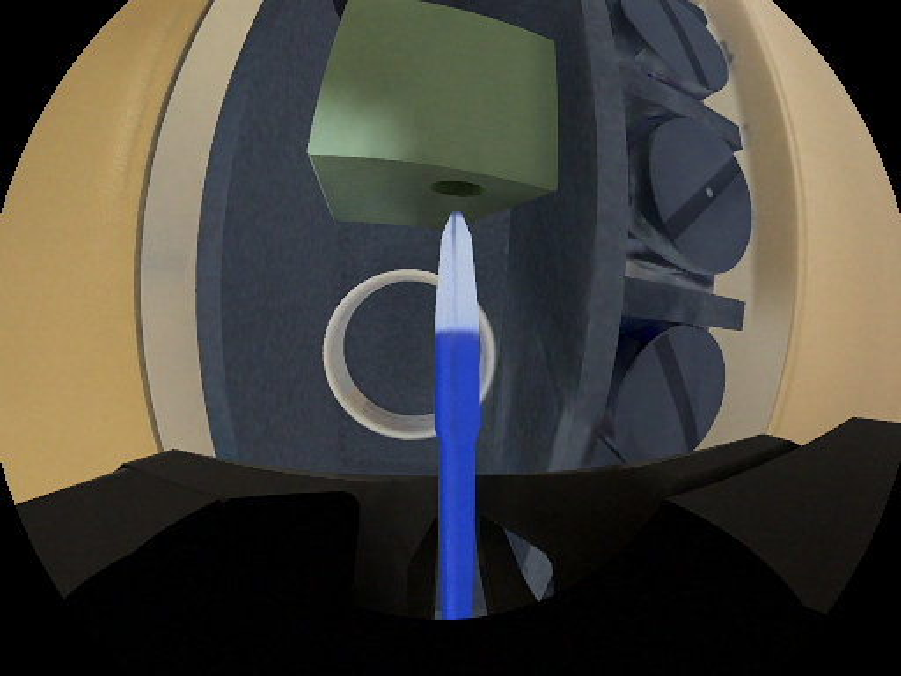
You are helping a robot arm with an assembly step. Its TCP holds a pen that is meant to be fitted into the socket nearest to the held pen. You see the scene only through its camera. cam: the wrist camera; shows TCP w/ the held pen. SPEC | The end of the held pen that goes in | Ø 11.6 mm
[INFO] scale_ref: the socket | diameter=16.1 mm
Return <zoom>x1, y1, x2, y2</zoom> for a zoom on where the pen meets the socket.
<zoom>340, 170, 550, 380</zoom>
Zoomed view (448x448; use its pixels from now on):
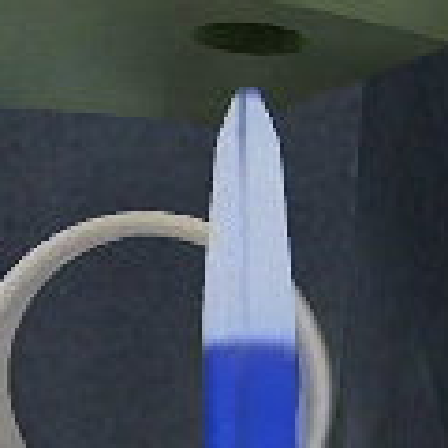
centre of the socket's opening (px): [250, 39]
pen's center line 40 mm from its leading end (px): [249, 386]
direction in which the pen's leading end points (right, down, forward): [0.00, -0.99, 0.11]
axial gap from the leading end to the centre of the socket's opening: 7 mm
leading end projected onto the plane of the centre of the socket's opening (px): [251, 44]
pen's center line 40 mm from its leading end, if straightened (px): [225, 379]

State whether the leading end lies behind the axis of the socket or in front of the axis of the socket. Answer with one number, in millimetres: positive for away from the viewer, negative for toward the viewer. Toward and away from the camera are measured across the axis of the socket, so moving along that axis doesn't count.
3

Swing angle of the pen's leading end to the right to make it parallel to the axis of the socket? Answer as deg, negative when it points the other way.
4

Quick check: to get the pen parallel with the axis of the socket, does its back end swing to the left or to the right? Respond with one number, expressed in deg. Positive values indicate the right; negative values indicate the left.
-4

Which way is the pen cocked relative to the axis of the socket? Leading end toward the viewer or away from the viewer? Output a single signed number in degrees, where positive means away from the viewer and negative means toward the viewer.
17

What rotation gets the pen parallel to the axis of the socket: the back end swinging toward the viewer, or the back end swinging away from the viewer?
away
